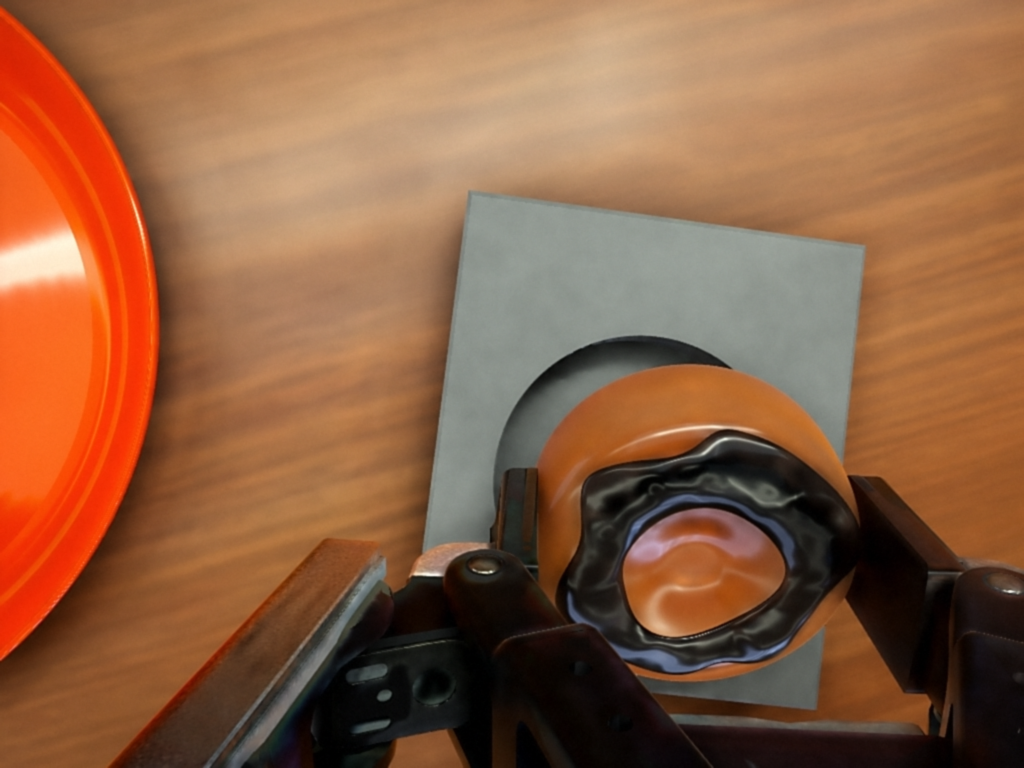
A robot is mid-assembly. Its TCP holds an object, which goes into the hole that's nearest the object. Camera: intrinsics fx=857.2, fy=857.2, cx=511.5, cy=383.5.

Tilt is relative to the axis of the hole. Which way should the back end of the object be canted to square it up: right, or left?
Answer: It should be canted right.
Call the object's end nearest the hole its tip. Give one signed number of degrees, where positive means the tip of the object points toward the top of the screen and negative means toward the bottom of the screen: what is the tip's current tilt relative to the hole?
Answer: 28
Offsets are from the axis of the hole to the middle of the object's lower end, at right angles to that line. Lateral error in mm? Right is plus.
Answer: 4.1 mm
